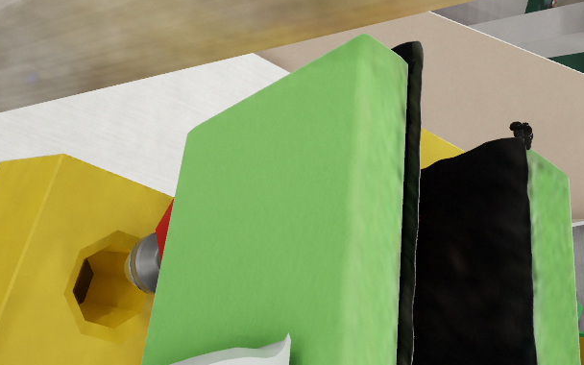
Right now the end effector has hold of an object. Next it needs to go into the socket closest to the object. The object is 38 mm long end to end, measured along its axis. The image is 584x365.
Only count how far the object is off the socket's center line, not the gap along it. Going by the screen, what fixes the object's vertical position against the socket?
Bring it lower
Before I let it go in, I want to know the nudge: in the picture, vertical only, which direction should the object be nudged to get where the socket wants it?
Down
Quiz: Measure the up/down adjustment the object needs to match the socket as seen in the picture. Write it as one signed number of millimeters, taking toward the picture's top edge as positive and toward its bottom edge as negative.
-2.3 mm
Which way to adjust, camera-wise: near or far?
Near.
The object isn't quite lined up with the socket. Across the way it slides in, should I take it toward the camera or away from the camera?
toward
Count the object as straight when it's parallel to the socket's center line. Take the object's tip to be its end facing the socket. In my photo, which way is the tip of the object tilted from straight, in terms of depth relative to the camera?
Toward the camera
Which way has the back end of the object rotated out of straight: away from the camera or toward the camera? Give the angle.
Away from the camera, 3°
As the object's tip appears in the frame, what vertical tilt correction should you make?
Tip tilted up
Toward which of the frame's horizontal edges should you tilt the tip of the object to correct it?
Toward the top edge
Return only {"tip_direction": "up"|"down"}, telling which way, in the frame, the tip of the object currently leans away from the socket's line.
{"tip_direction": "down"}
